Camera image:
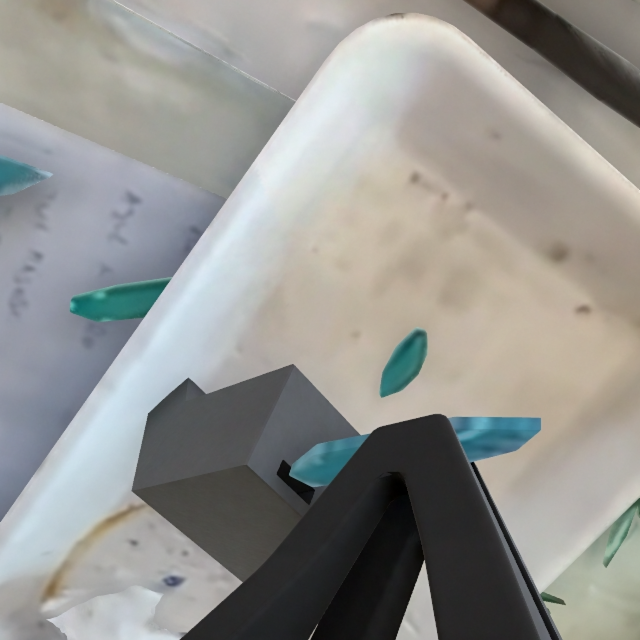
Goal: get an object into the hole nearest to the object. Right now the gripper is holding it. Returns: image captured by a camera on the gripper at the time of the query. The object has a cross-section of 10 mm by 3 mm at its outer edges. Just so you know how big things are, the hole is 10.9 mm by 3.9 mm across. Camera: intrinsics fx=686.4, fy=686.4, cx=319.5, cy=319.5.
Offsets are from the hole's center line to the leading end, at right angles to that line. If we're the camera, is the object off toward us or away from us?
toward us

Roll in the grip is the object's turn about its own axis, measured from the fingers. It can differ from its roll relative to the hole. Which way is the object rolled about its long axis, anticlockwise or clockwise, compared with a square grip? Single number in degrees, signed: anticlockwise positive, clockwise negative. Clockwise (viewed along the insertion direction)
0

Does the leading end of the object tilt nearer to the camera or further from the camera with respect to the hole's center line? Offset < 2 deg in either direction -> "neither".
nearer

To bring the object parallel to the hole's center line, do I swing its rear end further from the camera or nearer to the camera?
nearer

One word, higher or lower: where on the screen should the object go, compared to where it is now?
lower
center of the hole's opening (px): (296, 482)
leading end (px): (292, 472)
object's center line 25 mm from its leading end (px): (402, 451)
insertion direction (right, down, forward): [-0.72, 0.28, 0.63]
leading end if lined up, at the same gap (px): (302, 481)
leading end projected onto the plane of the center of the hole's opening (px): (286, 473)
